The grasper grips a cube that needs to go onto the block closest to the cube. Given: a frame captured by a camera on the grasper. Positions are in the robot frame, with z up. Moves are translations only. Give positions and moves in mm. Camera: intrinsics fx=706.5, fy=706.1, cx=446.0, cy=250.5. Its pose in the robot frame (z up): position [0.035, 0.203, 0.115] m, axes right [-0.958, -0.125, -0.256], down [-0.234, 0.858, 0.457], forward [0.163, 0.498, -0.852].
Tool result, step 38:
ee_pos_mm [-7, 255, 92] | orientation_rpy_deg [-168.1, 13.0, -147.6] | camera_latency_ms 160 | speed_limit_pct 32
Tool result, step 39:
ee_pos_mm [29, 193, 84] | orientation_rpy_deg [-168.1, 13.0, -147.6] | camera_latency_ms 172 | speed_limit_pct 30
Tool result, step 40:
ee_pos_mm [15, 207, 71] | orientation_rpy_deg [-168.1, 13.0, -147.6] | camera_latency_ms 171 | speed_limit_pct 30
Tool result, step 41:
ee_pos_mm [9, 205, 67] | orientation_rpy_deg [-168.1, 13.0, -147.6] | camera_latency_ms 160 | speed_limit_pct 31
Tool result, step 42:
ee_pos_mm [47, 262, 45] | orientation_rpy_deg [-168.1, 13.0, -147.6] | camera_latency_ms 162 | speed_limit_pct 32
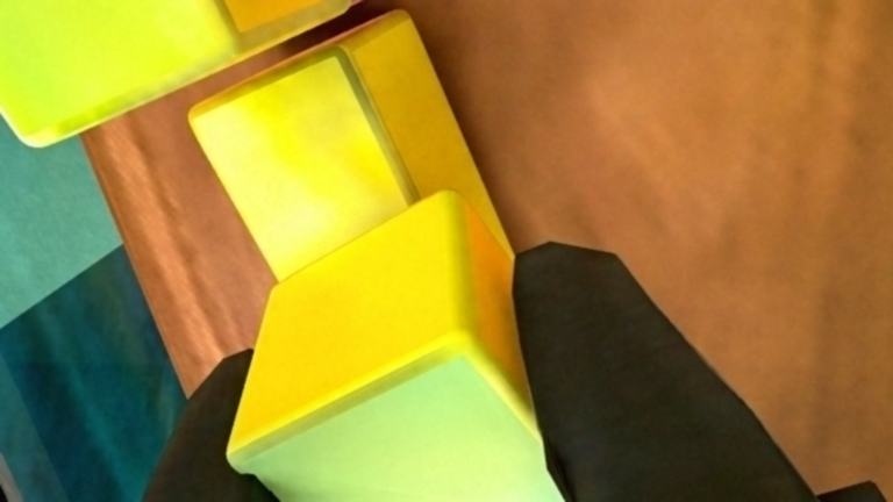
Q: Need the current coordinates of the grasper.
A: [47, 262, 45]

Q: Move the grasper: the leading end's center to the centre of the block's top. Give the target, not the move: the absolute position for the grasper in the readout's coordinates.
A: [60, 264, 37]

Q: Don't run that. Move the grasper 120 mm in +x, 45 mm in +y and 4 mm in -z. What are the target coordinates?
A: [167, 307, 41]

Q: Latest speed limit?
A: 32%
